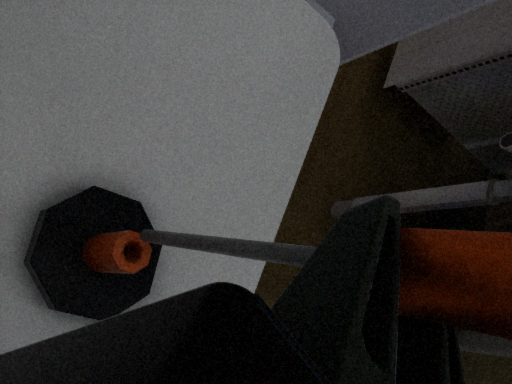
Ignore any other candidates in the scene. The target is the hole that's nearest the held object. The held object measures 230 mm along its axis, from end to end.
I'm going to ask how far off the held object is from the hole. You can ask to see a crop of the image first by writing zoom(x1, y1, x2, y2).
zoom(90, 190, 190, 290)
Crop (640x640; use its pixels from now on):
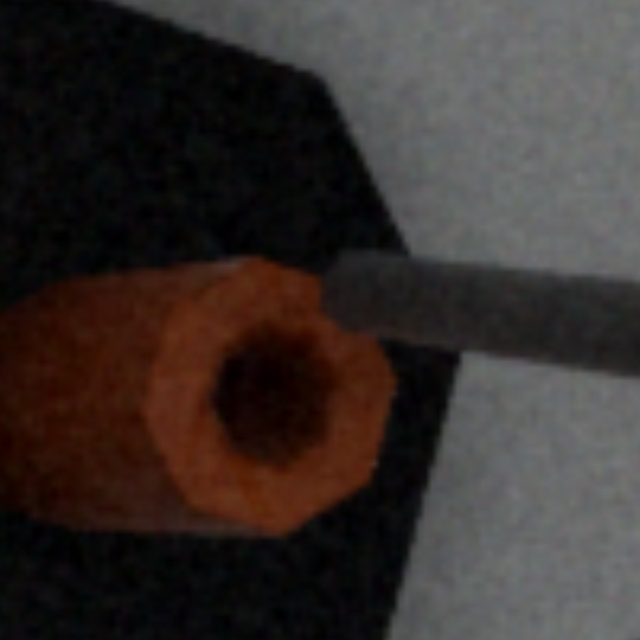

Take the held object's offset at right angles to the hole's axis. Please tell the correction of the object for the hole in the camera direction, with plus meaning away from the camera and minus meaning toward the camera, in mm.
-1.5 mm

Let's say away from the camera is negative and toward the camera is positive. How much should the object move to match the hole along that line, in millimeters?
+1.5 mm

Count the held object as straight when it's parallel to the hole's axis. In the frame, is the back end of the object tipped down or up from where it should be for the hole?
down

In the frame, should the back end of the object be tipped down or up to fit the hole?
up

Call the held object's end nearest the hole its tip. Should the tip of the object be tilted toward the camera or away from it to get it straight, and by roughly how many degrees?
Toward the camera, 5.6°

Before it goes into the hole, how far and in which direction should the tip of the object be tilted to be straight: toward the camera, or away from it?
5.6° toward the camera

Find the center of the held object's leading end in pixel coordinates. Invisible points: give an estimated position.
(350, 291)

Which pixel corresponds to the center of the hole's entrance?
(271, 395)

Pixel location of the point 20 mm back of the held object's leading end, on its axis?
(448, 303)

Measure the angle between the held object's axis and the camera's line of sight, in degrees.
20.0

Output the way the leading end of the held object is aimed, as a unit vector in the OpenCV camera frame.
[-0.51, 0.02, 0.86]

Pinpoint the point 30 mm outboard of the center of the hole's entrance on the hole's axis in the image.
(448, 387)

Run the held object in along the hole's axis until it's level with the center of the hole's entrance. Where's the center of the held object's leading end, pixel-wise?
(284, 297)

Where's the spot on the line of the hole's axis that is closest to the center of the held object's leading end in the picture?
(337, 392)

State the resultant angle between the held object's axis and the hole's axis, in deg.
7.3
